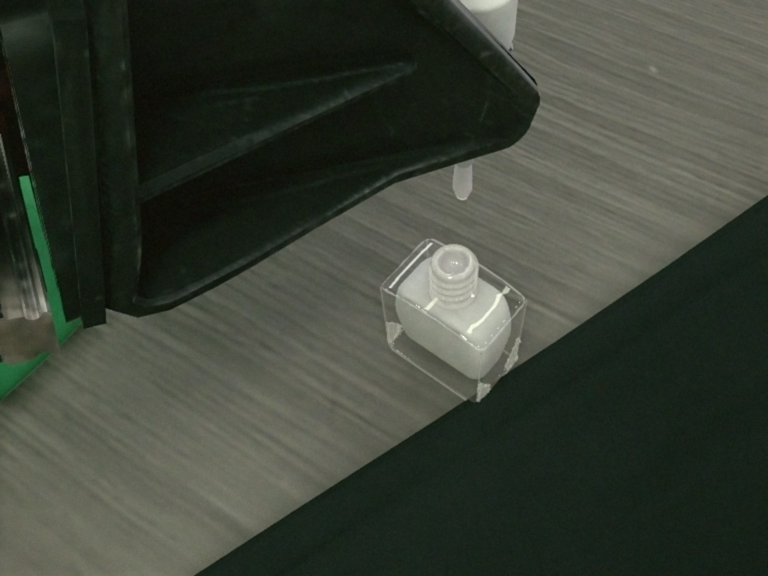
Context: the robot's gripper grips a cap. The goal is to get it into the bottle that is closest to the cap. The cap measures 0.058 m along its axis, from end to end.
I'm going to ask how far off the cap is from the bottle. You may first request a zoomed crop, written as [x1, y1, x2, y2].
[360, 120, 540, 300]
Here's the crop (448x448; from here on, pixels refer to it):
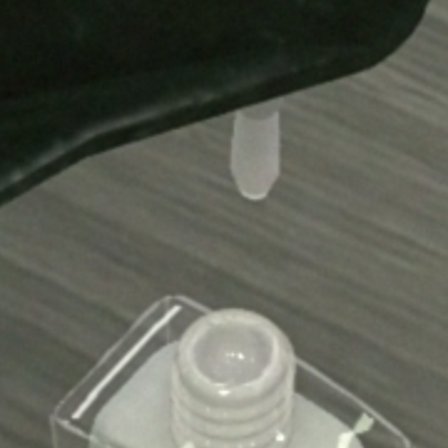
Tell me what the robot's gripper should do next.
Shift the cap 1.5 mm to the left and 4.4 mm nearer to the camera. Then guide it straight in.
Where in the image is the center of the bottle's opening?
(233, 350)
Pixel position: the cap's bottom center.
(253, 190)
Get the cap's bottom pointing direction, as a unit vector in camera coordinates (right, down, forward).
[0.04, 0.55, 0.84]
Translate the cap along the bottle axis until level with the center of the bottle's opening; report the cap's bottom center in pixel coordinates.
(250, 313)
